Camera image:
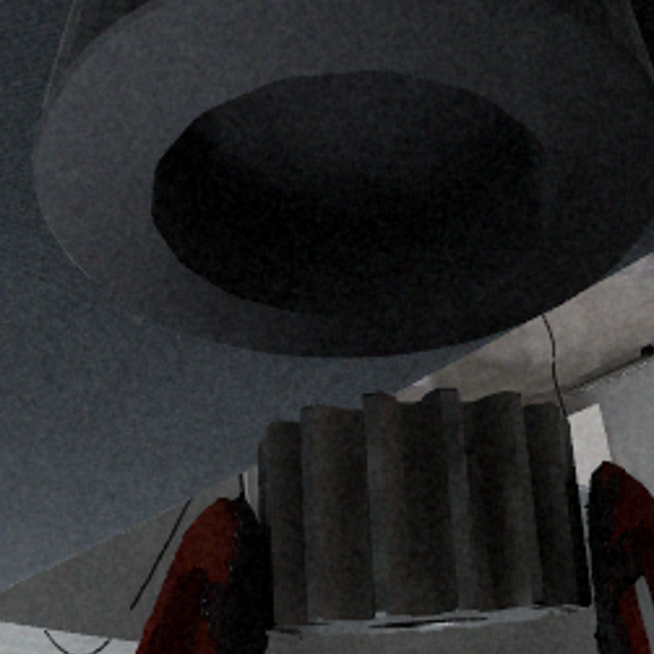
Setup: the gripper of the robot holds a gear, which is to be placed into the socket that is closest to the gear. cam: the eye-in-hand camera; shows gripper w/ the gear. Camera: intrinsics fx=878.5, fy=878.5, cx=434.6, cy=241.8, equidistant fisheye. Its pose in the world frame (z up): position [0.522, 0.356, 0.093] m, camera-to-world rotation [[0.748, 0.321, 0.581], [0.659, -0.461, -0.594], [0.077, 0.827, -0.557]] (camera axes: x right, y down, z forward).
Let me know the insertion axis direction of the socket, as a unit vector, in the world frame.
[0.00, 0.00, -1.00]

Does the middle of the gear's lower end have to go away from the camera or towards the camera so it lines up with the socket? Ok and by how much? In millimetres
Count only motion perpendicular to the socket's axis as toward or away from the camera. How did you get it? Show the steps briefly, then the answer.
Leading end at (413, 436), socket at (353, 216)
Gap along the axis ≈ 11.3 mm
Pushed straight in, it lands at (408, 363)
Its miss has a component of 147.2 px away from the camera
Scale that way ≈ 4.05 px/mm
Offset = 147.2 / 4.05 = 36.3 mm
Final answer: Towards, 36.3 mm

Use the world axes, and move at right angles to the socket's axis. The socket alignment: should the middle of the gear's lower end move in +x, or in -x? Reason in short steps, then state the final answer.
Move right ≈ -5.7 mm, along [0.76, 0.65, 0.00]
Move away from the camera ≈ -36.3 mm, along [0.65, -0.76, 0.00]
x: -5.7 × 0.76 + -36.3 × 0.65 = -27.9 mm
Final answer: -x

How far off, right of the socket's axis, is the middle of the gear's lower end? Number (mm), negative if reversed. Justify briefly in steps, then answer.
Leading end at (413, 436), socket at (353, 216)
Gap along the axis ≈ 11.3 mm
Pushed straight in, it lands at (408, 363)
Its miss has a component of 45.9 px right
Scale that way ≈ 8.04 px/mm
Offset = 45.9 / 8.04 = 5.7 mm
Final answer: 5.7

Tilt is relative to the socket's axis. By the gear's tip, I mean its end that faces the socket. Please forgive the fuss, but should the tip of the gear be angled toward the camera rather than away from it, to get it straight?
No

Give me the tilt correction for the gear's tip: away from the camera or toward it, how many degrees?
Away from the camera, 6°

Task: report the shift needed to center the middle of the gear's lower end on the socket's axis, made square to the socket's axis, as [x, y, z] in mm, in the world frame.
[-27.8, 24.1, 0.0]
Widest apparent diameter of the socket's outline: 407 px
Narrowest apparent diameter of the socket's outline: 243 px
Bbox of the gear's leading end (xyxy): [257, 387, 569, 473]
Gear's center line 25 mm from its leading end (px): (427, 619)
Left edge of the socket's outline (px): (155, 227)
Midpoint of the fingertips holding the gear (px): (418, 483)
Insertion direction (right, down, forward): [-0.08, -0.83, 0.56]
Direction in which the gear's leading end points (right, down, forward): [-0.08, -0.88, 0.47]
